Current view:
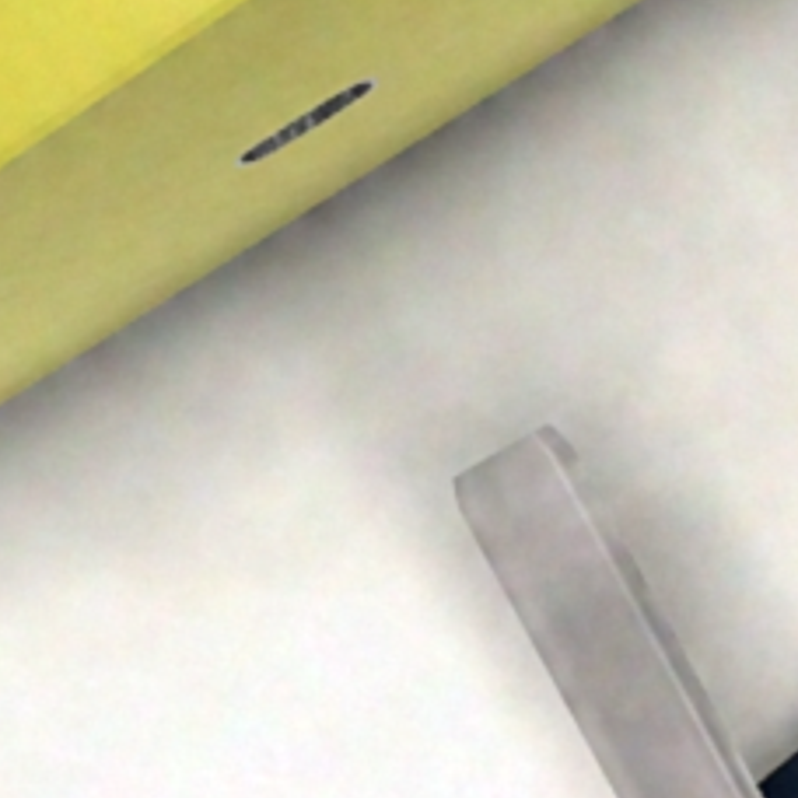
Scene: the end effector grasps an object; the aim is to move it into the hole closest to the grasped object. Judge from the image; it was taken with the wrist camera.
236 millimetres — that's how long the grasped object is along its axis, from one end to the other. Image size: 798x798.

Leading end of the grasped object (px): (500,452)
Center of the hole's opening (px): (306,122)
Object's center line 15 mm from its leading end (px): (585,608)
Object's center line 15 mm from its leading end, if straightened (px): (589,605)
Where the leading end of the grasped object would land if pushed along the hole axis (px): (304,110)
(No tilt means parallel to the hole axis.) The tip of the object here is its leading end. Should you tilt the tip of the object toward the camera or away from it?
toward
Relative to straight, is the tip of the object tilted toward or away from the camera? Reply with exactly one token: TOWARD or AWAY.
AWAY
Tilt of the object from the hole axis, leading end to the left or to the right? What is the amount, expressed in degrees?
1 degree right
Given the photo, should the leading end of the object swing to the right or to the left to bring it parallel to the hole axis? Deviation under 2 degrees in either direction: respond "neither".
neither
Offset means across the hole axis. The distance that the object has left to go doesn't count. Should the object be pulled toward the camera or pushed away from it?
pushed
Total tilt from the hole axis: 5 degrees
